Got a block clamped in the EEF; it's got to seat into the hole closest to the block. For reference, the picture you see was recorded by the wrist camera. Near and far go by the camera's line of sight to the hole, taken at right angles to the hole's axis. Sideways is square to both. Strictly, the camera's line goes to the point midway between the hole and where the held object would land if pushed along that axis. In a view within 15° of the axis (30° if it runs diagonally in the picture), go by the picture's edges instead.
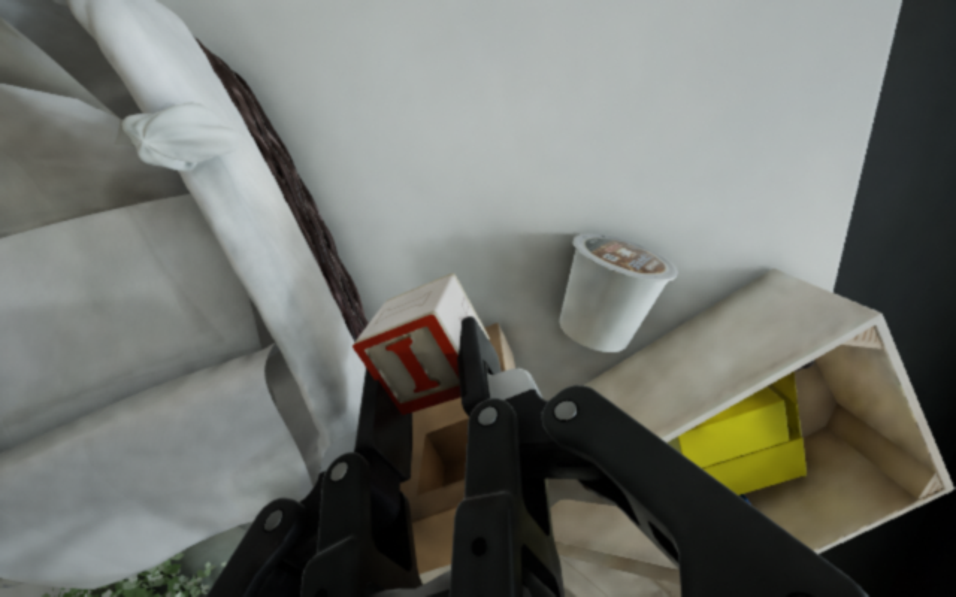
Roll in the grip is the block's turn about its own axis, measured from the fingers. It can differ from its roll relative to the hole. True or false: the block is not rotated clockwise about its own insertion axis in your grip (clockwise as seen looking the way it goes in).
False

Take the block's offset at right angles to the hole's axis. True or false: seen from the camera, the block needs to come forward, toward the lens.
True

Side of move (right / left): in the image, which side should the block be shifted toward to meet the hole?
Left

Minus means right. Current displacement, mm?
-9 mm

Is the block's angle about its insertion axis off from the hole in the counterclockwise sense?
No.

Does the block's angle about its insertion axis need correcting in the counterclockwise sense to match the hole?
Yes.

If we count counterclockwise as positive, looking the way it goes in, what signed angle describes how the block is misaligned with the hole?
-10°

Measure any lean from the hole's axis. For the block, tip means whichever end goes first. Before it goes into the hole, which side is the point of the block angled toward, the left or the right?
It's angled toward the right.

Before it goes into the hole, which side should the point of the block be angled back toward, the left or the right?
It should be angled back toward the left.
